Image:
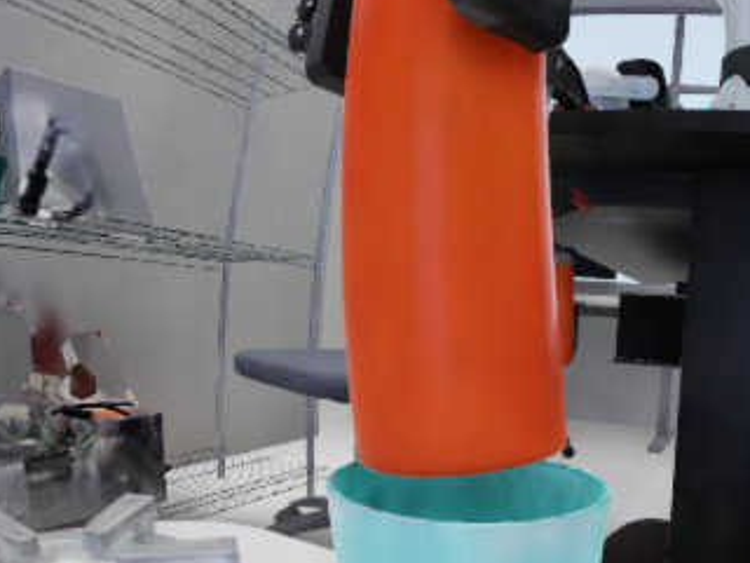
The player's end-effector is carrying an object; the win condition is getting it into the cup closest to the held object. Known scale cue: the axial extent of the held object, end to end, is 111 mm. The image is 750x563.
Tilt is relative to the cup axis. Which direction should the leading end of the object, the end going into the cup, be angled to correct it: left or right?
left
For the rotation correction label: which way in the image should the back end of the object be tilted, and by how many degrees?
Right, 7°
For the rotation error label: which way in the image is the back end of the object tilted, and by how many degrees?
Left, 7°
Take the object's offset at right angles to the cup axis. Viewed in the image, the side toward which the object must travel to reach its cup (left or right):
Right
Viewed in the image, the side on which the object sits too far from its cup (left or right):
Left
